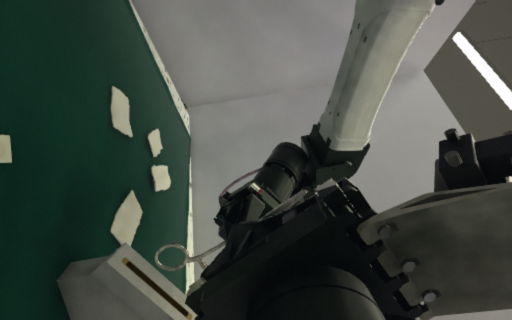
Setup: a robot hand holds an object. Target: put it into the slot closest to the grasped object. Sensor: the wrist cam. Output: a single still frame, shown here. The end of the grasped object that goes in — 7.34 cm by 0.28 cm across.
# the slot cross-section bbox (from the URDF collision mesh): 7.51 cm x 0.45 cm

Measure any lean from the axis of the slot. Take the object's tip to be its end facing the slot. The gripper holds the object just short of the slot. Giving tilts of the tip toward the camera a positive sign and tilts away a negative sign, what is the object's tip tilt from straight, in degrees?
+26°
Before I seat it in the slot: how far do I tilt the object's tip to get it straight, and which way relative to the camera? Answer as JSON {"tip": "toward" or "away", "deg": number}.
{"tip": "away", "deg": 26}
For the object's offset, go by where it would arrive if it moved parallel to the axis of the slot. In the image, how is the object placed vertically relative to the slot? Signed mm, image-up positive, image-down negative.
-3.7 mm
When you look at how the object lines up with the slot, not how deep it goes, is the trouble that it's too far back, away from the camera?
Yes
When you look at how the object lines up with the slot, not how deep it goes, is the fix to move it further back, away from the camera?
No
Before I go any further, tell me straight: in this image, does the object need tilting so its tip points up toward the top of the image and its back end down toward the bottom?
Yes
